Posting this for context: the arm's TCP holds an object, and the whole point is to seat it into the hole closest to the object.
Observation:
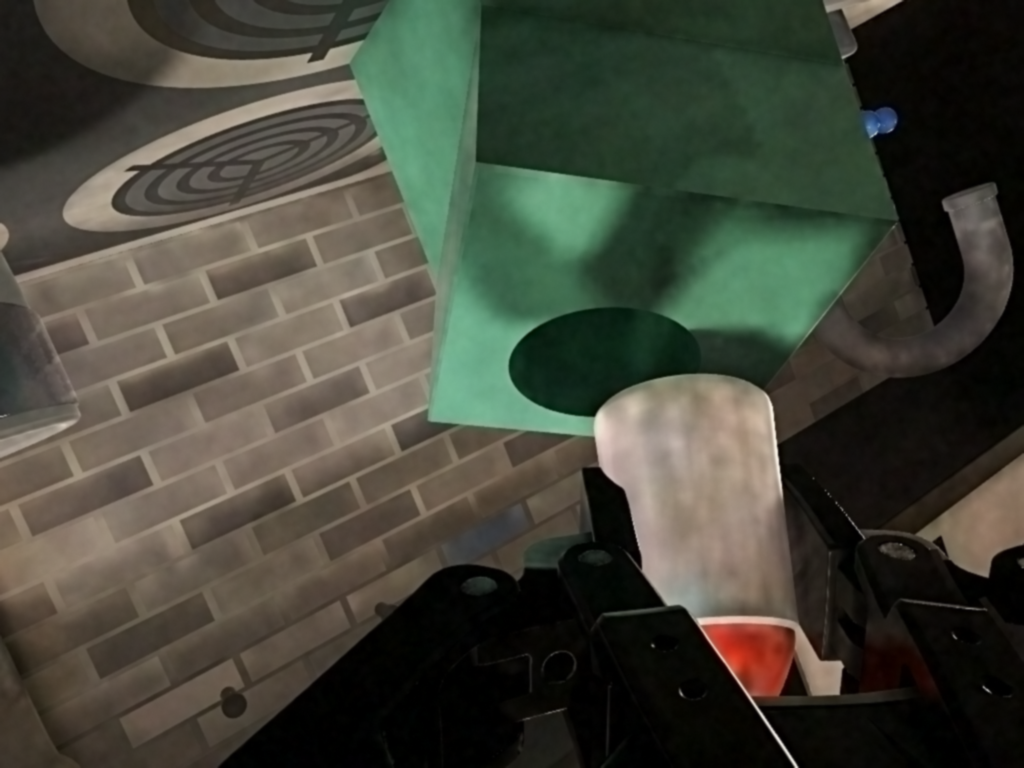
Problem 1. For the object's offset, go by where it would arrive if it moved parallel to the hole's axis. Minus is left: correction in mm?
-14.5 mm
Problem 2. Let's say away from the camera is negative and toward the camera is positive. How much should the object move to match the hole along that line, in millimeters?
+9.4 mm
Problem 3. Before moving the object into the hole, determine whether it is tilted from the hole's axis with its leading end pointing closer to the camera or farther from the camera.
closer
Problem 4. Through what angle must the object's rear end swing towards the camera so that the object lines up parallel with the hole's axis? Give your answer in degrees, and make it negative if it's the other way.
7
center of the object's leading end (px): (680, 409)
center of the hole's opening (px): (604, 367)
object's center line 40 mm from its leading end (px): (705, 605)
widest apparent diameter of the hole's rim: 192 px
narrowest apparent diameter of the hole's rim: 109 px
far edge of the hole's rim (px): (612, 416)
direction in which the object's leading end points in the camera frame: [-0.03, -0.89, 0.45]
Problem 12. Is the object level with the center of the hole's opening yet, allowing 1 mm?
no
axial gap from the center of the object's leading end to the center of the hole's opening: 5.9 mm
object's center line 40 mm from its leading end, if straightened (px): (704, 598)
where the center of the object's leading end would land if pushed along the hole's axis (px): (677, 385)
